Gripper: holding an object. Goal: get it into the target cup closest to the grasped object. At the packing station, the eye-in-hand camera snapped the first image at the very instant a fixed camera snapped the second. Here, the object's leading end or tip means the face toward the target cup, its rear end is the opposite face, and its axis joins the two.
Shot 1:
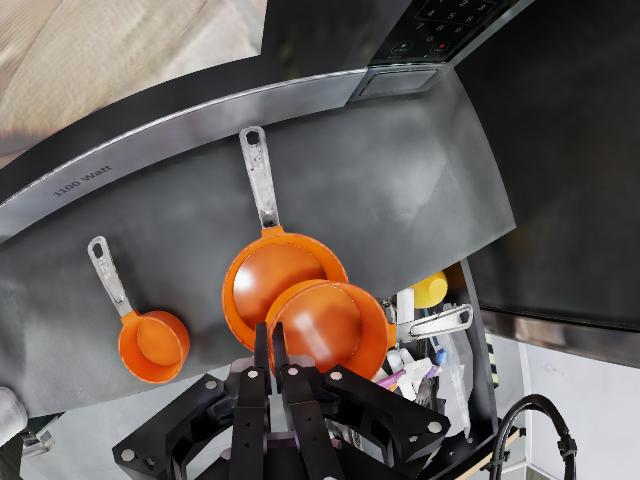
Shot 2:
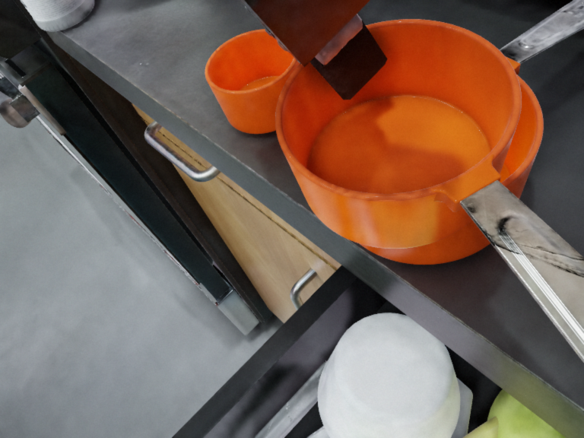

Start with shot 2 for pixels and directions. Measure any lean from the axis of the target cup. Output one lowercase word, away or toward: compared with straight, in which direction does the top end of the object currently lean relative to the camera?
toward

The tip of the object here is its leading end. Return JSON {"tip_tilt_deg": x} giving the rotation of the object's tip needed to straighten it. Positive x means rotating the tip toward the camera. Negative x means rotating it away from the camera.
{"tip_tilt_deg": 3}

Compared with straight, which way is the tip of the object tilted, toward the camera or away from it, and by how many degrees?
Away from the camera, 3°

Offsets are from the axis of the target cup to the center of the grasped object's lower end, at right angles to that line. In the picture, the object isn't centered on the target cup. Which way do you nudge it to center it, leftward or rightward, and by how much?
Rightward, 10.2 mm

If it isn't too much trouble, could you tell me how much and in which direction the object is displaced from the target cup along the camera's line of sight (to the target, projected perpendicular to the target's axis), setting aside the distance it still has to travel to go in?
26.6 mm toward the camera
